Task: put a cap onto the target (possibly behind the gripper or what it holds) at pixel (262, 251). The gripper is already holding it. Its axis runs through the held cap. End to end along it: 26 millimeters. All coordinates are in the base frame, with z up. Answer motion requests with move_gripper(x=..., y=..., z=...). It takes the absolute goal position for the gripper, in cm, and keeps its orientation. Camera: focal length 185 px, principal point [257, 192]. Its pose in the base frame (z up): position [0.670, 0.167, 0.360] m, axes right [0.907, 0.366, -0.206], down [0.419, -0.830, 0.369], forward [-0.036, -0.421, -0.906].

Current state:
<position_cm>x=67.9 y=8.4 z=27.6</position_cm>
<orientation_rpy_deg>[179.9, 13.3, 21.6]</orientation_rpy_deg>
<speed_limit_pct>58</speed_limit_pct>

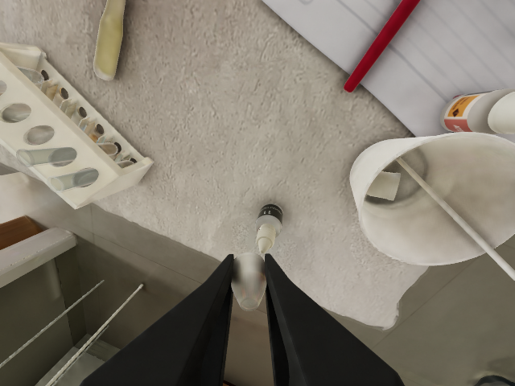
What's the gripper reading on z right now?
27.6
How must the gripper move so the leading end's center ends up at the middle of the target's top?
move_gripper(x=68.5, y=8.4, z=26.0)
